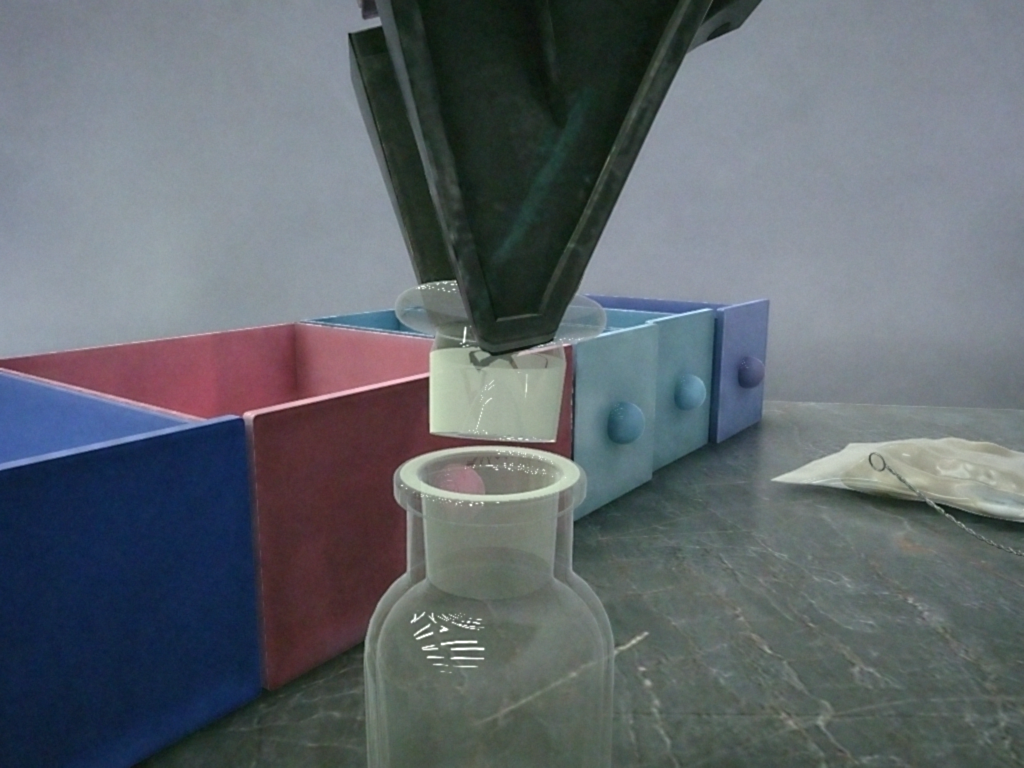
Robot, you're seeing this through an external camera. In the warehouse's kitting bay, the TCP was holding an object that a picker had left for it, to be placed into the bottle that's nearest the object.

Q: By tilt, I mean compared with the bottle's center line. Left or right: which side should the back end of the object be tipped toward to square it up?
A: Left

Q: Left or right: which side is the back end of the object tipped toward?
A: Right

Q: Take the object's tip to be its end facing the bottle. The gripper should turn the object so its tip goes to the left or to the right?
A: So the tip goes to the right.

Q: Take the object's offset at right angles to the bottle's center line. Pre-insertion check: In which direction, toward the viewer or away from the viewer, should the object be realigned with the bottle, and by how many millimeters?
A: Toward the viewer, 2.0 mm

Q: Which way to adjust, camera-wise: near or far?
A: Near.

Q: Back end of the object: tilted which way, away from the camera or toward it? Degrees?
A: Away from the camera, 18°

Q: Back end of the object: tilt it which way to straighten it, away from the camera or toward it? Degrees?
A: Toward the camera, 18°

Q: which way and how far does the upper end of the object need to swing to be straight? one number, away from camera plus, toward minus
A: -18°
